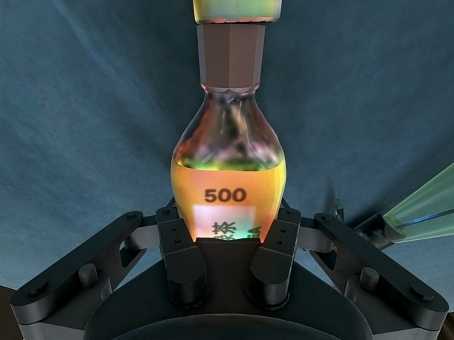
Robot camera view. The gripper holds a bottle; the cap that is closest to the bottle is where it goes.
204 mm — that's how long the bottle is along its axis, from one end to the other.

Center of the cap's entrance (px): (237, 23)
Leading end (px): (230, 25)
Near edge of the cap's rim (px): (237, 21)
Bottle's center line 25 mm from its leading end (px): (229, 91)
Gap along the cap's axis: 0.7 mm
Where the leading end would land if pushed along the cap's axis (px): (230, 23)
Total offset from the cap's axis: 2.5 mm
